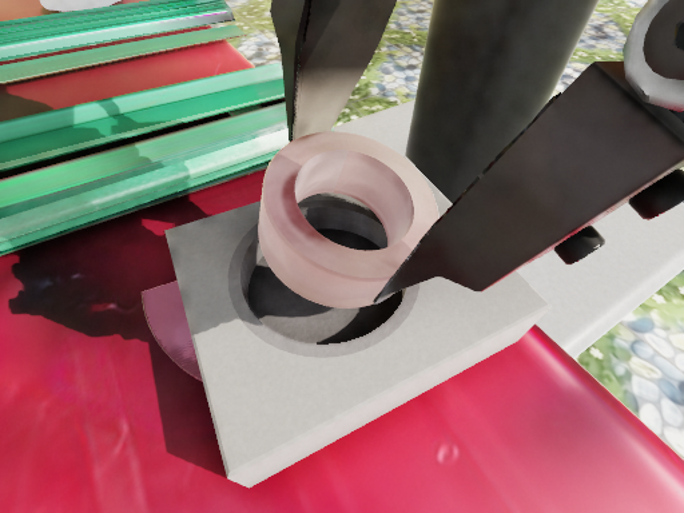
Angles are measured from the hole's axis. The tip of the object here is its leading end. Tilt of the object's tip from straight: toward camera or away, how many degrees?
Away, 8°
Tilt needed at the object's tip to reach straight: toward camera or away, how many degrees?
Toward, 8°
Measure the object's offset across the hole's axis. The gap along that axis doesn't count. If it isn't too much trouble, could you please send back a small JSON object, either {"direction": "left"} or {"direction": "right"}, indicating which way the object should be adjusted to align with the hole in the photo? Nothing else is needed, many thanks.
{"direction": "left"}
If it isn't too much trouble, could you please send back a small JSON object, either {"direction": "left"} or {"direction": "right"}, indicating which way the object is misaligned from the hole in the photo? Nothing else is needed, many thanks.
{"direction": "right"}
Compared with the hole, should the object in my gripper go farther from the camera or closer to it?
It should go closer to the camera.
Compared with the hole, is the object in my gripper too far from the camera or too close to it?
It's too far from the camera.
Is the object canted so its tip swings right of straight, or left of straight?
Left
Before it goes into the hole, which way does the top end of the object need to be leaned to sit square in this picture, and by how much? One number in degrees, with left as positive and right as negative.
14°
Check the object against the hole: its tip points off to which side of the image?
Left
